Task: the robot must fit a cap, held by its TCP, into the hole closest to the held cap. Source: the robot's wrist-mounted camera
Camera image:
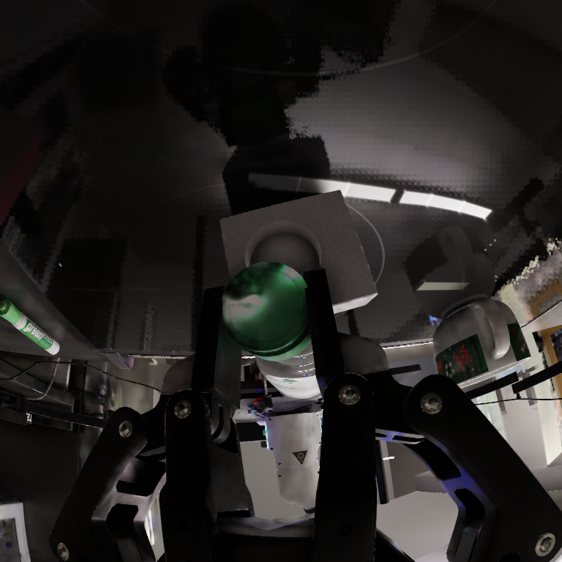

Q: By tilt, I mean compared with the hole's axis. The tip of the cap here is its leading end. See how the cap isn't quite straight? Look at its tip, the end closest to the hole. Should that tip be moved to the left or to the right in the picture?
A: Left
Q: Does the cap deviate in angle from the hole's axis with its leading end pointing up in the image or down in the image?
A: Down
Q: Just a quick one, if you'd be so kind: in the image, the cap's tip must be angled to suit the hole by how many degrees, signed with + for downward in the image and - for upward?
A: -7°
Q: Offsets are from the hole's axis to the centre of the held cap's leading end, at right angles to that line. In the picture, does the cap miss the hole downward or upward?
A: It misses downward in the picture.
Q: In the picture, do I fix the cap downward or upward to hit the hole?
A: Fix it upward in the picture.
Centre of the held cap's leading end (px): (276, 320)
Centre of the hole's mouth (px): (282, 254)
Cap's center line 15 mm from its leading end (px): (266, 308)
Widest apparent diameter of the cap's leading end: 81 px
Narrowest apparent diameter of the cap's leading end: 77 px
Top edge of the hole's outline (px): (282, 220)
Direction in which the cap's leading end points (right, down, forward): [0.19, 0.38, 0.90]
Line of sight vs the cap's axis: 19°
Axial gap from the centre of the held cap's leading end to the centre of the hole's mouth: 4.5 mm
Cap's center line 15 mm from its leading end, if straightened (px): (272, 314)
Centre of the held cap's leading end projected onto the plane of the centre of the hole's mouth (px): (277, 322)
